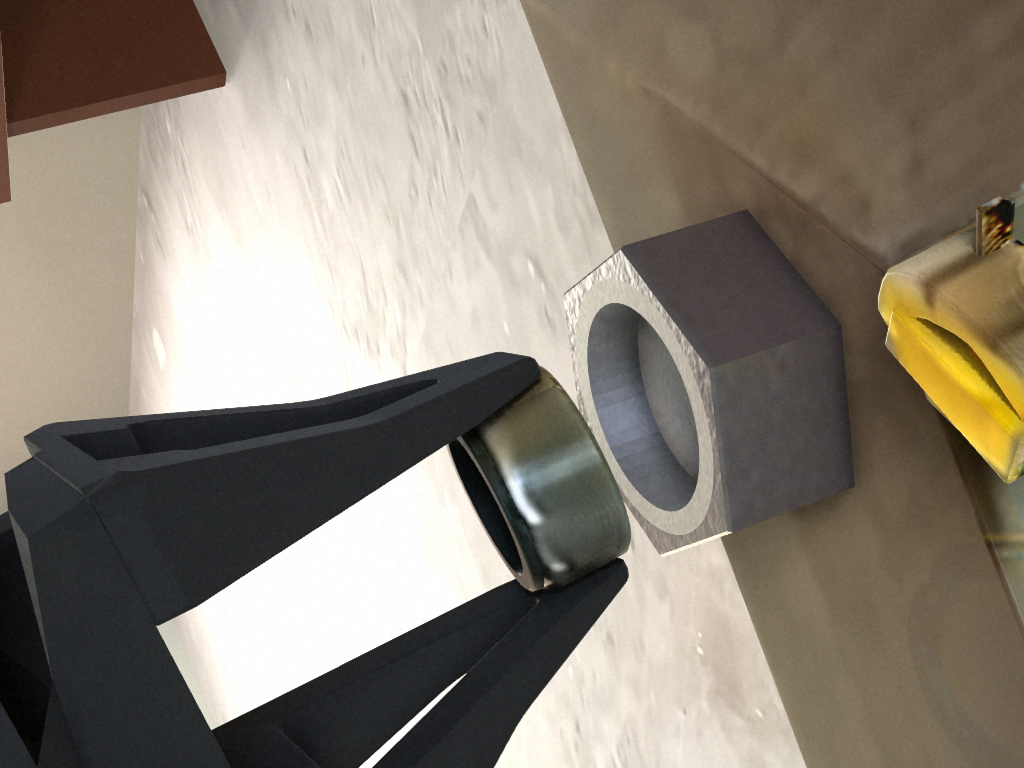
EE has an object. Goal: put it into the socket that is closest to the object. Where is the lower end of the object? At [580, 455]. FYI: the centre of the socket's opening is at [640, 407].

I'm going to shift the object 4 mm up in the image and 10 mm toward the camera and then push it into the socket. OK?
Not yet. That move goes the wrong way. Swing the object's tail end 8 degrees up in the image and 11 degrees toward the camera, pivoting on its leading end. Move the object 4 mm up in the image and 10 mm away from the camera. Then guide it straight in.
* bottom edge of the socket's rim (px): [676, 511]
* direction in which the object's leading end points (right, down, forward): [0.88, -0.44, 0.18]
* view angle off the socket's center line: 65 degrees
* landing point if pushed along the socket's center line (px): [672, 423]
